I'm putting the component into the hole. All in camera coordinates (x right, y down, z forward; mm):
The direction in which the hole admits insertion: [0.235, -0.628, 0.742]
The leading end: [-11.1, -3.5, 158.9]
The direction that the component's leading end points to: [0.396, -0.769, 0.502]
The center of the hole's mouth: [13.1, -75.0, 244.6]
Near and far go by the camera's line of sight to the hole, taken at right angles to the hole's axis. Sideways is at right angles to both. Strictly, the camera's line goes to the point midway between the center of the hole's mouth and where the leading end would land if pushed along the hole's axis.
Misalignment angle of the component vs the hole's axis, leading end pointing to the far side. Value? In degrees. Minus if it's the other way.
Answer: -18

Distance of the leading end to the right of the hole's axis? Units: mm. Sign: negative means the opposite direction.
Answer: 2

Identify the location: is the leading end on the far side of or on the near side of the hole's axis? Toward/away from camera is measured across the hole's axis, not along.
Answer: near side

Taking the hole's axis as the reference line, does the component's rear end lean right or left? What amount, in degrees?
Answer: left, 4°
